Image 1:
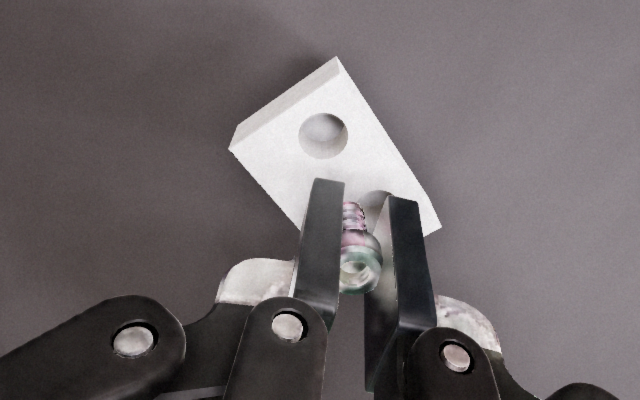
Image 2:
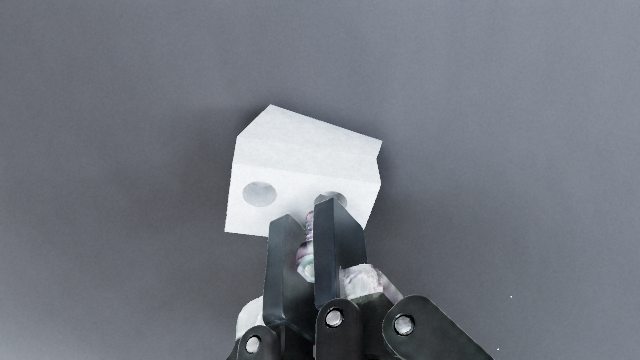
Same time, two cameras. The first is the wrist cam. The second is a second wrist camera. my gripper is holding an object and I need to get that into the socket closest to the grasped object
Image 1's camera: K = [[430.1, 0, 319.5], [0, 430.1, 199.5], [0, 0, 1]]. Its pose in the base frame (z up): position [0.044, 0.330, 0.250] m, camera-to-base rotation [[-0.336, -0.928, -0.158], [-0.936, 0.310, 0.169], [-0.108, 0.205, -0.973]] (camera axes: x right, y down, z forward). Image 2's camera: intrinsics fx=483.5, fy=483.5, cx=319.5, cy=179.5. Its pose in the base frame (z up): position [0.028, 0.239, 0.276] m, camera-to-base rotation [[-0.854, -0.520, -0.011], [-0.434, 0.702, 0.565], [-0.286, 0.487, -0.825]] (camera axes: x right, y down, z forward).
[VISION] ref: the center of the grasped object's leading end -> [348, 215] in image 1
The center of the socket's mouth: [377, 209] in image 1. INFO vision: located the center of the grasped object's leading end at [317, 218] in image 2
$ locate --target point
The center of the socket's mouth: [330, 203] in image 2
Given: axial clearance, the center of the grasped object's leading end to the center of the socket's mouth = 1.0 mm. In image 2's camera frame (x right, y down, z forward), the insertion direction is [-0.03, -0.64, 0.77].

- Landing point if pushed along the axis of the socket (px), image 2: [317, 216]
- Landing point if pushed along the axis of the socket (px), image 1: [348, 212]
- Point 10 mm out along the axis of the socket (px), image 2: [332, 224]
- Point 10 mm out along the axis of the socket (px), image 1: [382, 232]
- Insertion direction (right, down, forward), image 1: [-0.02, -0.52, 0.85]
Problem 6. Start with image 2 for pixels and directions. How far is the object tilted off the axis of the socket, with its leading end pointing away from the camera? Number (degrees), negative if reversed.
1
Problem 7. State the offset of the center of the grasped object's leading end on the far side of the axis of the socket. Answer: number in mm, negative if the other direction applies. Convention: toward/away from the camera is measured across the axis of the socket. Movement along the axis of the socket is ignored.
5
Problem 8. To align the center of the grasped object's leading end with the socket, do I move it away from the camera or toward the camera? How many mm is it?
Toward, 5 mm
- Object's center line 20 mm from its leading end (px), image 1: [353, 263]
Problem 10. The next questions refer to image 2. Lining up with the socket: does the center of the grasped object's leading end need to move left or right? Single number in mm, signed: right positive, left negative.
5
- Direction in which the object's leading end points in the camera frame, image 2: [0.02, -0.63, 0.78]
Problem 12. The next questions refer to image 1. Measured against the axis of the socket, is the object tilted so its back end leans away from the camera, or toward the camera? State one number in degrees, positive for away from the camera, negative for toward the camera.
-3
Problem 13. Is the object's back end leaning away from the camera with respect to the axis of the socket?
No
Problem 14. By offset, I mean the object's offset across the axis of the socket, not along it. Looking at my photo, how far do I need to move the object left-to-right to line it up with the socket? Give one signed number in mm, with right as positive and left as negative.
+7 mm
